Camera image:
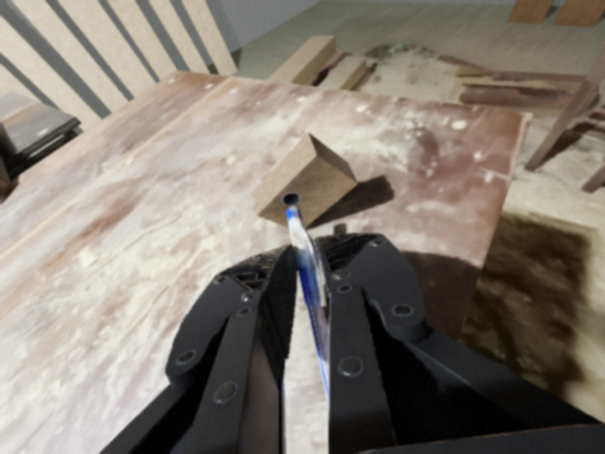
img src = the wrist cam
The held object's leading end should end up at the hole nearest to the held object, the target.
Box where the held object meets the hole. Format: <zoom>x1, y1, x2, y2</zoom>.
<zoom>250, 160, 370, 280</zoom>
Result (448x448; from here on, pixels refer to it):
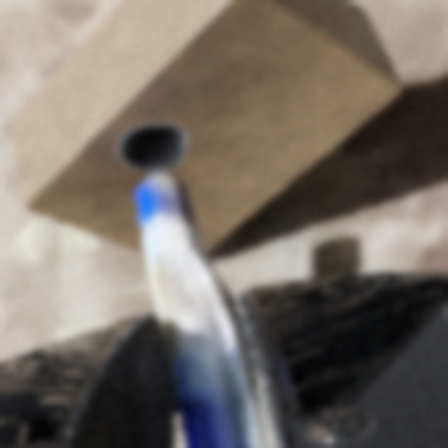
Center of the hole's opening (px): [152, 149]
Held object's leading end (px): [159, 181]
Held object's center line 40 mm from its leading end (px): [208, 405]
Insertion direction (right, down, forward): [-0.20, -0.78, 0.60]
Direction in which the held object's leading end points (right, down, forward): [-0.20, -0.88, 0.43]
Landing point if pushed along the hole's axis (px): [153, 156]
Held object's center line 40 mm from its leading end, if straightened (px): [208, 384]
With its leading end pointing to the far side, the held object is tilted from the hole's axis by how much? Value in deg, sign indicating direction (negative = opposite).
-11
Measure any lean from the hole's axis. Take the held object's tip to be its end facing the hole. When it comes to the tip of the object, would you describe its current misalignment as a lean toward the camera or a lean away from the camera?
Toward
